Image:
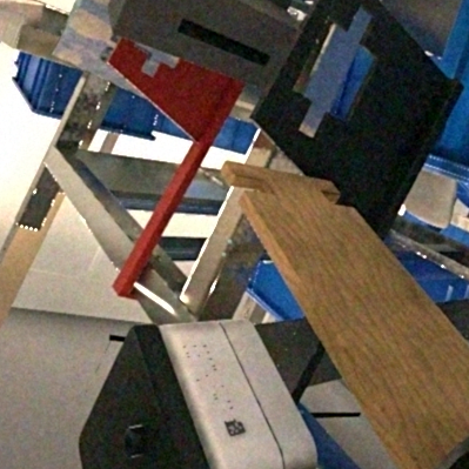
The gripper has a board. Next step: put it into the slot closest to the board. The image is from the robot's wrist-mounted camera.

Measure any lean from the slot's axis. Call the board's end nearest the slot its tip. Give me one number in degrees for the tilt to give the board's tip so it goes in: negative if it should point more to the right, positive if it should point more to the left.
-7°

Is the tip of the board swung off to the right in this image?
No.

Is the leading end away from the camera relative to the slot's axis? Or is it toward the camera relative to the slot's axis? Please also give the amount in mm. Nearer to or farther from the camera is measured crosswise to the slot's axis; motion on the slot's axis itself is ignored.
toward, 2.4 mm

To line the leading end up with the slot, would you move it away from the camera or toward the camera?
away

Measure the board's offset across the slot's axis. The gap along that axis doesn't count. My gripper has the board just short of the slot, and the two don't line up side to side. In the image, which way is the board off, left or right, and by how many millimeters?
Left, 8.2 mm

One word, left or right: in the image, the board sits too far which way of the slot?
left

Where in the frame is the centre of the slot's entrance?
(227, 44)

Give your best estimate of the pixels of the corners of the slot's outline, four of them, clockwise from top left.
(182, 18), (271, 55), (265, 67), (176, 31)

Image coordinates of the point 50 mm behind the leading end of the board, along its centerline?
(323, 235)

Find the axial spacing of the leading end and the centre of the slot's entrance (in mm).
155.6 mm

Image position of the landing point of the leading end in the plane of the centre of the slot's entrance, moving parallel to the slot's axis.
(215, 46)

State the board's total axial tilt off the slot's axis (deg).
7°
